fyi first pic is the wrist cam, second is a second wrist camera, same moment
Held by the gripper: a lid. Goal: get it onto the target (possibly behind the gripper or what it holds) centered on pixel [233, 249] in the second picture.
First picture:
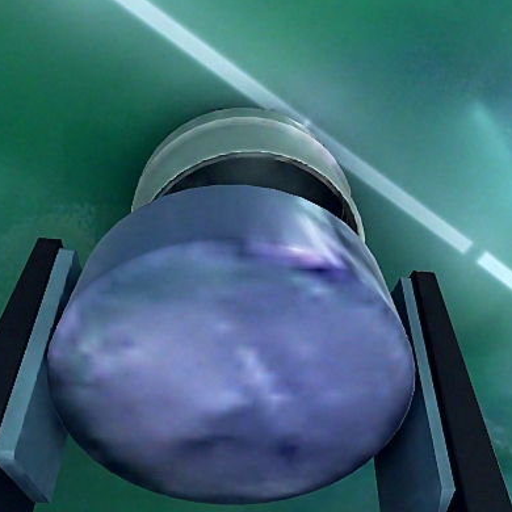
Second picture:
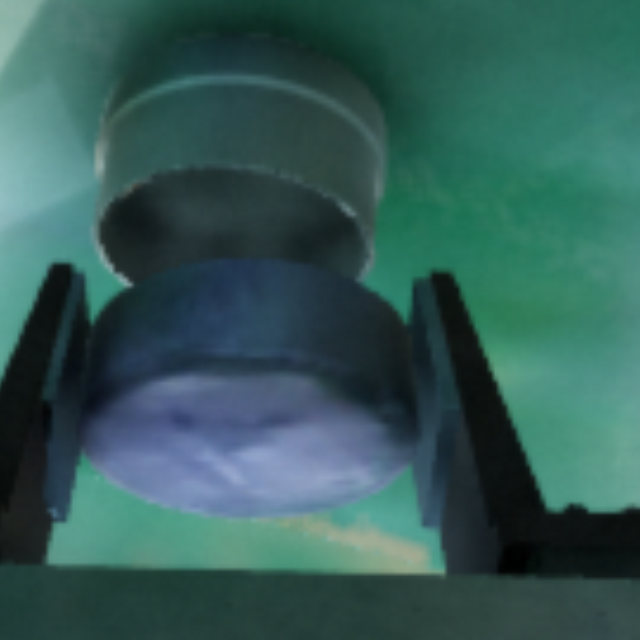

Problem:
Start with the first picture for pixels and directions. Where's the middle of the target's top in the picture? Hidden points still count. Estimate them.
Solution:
(248, 261)
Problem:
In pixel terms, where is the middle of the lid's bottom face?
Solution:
(232, 324)
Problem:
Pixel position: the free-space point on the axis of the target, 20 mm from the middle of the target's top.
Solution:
(254, 307)
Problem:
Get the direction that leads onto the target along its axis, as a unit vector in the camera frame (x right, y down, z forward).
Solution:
[-0.05, -0.46, 0.88]
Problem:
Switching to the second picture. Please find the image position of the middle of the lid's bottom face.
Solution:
(249, 357)
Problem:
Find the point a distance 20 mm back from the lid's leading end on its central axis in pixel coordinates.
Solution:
(247, 449)
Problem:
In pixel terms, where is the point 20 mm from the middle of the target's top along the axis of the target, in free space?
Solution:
(225, 333)
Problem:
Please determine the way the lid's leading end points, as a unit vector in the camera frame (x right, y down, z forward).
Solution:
[0.03, -0.81, 0.58]
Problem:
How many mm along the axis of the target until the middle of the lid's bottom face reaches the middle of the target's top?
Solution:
25.4 mm
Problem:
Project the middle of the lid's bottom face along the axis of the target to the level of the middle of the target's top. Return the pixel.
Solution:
(257, 248)
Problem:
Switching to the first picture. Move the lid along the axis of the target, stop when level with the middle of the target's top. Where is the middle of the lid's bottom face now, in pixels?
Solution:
(227, 263)
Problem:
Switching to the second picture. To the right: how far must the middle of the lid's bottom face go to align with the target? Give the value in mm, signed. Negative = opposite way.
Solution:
-5.0
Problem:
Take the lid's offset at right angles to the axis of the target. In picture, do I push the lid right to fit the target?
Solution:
No
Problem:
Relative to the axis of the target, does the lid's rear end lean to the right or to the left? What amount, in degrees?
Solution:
Right, 2.6°
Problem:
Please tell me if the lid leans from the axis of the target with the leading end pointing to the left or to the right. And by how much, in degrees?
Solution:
Left, 2.6°
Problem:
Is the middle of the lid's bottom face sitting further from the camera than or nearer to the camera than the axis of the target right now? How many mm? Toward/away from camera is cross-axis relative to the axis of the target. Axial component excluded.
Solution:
Nearer, 1.0 mm
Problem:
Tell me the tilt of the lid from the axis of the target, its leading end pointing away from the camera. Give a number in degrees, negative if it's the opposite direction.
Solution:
5.2
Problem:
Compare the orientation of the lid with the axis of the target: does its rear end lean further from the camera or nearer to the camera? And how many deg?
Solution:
Nearer, 5.2°
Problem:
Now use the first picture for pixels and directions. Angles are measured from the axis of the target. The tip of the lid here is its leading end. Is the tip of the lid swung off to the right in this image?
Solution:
Yes.
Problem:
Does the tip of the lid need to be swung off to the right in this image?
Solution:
No.
